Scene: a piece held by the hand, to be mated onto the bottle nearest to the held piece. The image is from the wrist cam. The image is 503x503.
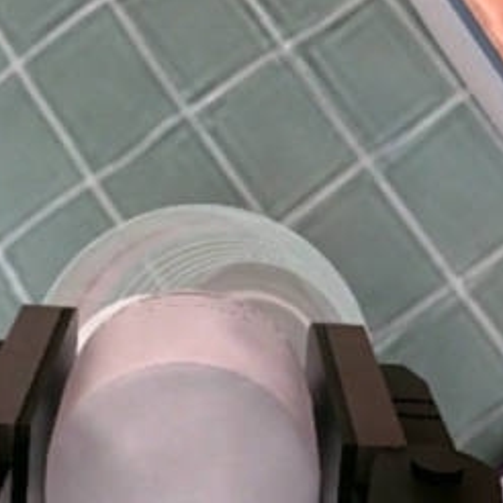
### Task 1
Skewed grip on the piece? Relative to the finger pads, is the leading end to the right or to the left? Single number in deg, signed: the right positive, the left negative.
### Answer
0.0
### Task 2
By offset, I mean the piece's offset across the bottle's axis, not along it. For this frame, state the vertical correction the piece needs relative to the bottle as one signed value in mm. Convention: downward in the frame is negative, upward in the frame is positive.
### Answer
+1.0 mm
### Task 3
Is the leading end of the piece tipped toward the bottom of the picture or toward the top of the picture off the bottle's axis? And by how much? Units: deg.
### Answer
Up, 23.9°
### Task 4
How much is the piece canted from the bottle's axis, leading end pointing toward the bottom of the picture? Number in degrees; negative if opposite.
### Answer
-23.9
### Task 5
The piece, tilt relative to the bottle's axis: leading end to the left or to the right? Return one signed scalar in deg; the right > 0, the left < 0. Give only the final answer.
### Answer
-4.4
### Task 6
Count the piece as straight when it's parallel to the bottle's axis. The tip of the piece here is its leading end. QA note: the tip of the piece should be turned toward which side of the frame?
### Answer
Right
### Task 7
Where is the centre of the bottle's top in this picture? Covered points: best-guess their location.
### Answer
(152,393)
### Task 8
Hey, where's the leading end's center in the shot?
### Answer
(187,403)
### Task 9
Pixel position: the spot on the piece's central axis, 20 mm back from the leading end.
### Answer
(182,486)
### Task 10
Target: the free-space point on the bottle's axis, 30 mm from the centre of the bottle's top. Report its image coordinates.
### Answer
(113,402)
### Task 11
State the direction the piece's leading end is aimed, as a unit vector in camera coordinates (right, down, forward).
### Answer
[-0.02, -0.18, 0.98]
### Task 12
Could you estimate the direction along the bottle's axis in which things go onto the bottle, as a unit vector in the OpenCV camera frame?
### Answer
[0.07, 0.23, 0.97]
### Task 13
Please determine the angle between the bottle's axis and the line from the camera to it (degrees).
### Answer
8.2°
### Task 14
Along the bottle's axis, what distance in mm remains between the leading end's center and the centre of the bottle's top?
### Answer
Unclear from nearly end-on: probably 0 to 13 mm. A side view would help.
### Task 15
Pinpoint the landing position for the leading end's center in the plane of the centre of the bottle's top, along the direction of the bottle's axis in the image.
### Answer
(193,400)
